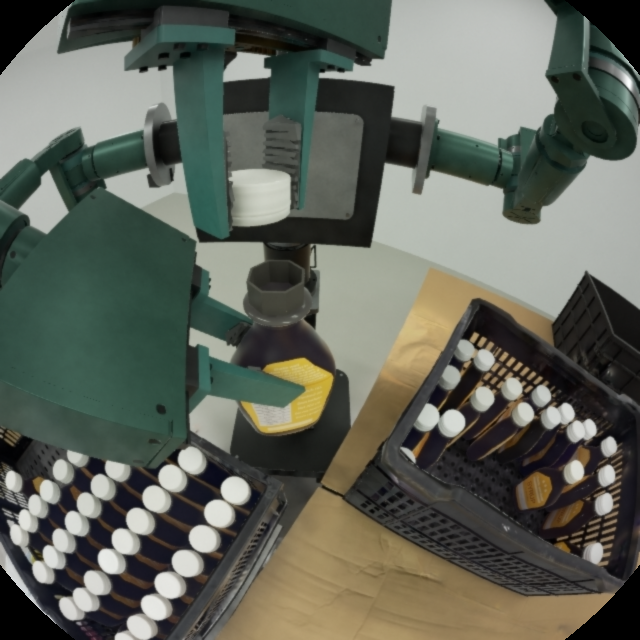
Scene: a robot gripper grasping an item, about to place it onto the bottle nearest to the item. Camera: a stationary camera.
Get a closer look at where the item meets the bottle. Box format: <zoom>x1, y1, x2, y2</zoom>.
<zoom>180, 170, 360, 350</zoom>
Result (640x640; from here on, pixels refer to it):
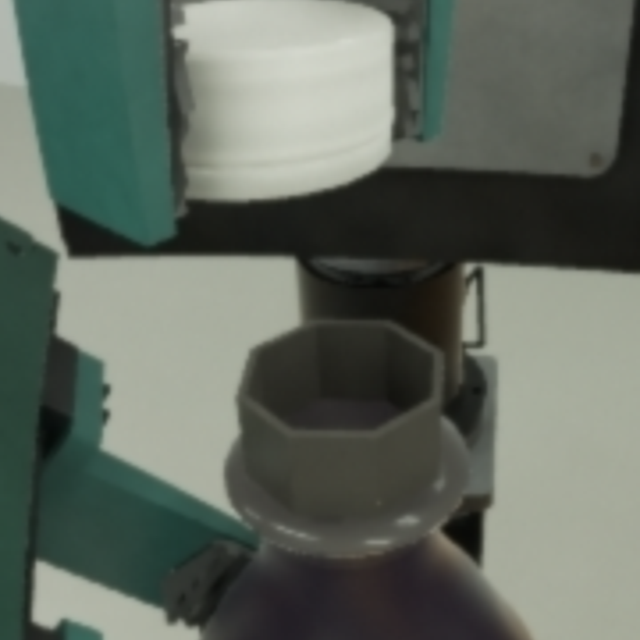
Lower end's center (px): [256, 151]
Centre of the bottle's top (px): [342, 372]
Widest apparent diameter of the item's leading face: 268 px
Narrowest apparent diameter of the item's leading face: 88 px
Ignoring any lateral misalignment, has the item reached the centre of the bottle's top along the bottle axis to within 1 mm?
No
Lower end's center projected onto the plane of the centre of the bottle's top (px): [272, 337]
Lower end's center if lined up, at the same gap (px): [332, 176]
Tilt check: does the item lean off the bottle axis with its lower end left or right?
Left
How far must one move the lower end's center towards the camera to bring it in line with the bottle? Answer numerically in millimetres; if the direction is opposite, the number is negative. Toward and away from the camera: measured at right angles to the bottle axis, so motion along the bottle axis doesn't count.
+11
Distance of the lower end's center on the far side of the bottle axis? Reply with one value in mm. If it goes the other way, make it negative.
+11
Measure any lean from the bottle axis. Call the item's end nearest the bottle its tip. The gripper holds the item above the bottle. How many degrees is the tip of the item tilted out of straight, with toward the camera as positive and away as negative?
+3°
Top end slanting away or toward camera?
away
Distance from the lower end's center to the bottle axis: 15 mm
